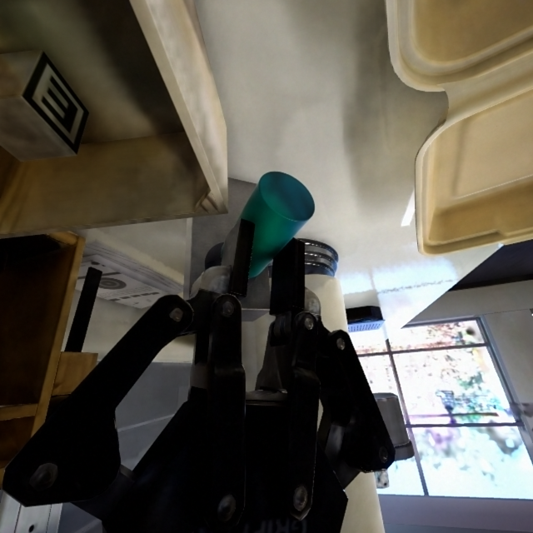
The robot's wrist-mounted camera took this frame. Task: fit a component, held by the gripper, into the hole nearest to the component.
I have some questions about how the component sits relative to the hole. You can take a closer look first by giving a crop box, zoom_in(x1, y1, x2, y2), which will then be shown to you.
zoom_in(140, 150, 310, 320)
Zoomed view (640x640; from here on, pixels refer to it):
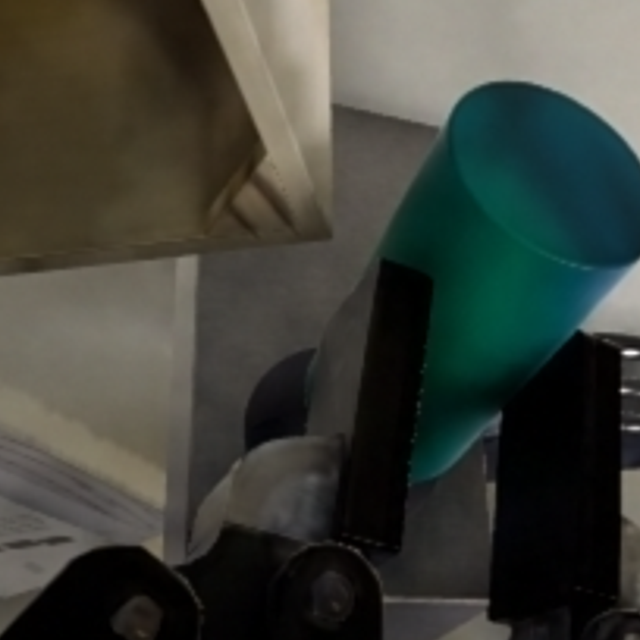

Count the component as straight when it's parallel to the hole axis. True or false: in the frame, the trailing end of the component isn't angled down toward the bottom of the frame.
True

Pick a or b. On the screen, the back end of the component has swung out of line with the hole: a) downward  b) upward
b

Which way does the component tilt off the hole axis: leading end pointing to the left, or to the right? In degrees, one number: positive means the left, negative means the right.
2

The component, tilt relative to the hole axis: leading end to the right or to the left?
left

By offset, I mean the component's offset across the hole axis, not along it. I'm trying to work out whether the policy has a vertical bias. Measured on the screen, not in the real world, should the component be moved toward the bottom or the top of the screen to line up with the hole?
Bottom

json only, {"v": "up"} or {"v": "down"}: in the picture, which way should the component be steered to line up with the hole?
{"v": "down"}

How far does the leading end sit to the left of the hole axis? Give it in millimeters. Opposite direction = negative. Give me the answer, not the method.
-5

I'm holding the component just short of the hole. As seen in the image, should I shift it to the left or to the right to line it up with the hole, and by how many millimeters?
To the left, 5 mm

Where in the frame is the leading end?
[388, 405]

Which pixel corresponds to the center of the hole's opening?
[347, 437]

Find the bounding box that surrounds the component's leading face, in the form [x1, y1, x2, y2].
[304, 332, 467, 484]

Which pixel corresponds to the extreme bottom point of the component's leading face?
[387, 483]

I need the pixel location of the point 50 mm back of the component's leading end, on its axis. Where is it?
[525, 214]

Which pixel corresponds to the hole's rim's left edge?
[244, 419]

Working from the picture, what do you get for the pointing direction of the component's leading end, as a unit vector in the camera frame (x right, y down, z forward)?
[-0.42, 0.46, 0.78]

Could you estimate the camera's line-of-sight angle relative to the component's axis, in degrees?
37 degrees

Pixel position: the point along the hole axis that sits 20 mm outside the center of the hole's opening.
[382, 387]

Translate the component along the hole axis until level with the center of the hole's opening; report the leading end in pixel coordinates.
[375, 423]
